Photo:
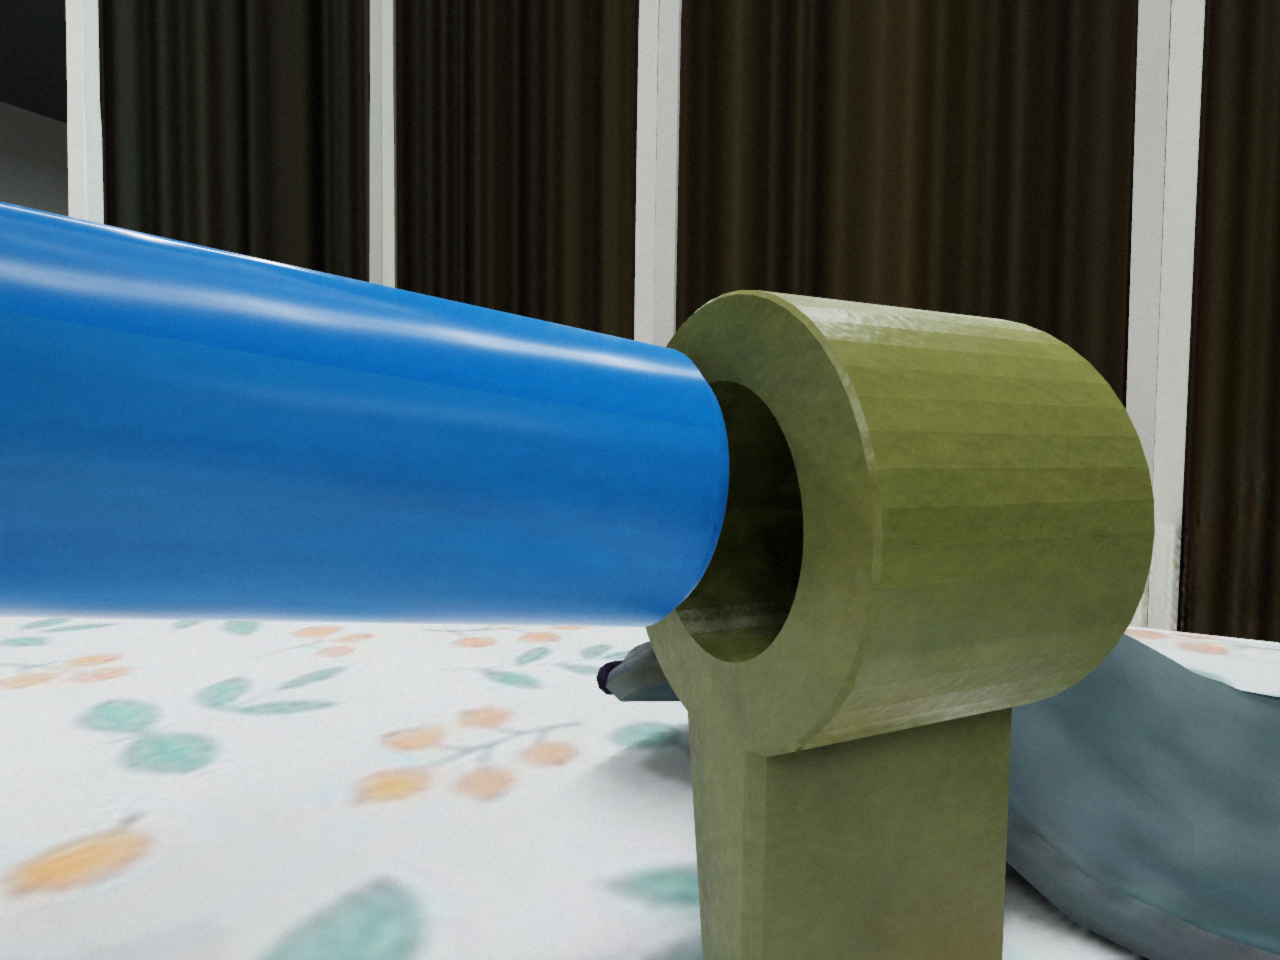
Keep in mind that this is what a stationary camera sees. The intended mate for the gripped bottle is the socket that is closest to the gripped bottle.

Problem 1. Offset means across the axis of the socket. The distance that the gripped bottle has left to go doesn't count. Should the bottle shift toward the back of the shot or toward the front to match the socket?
Toward the front
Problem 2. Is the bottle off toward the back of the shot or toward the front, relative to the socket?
Toward the back
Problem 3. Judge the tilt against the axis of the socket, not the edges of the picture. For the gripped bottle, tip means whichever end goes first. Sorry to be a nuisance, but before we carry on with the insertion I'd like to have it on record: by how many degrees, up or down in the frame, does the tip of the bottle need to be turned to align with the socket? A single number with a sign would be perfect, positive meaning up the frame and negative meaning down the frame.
+7°
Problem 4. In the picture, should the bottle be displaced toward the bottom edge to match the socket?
Yes
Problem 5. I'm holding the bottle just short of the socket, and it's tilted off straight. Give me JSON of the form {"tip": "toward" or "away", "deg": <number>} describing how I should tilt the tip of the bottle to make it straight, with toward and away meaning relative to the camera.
{"tip": "toward", "deg": 2}
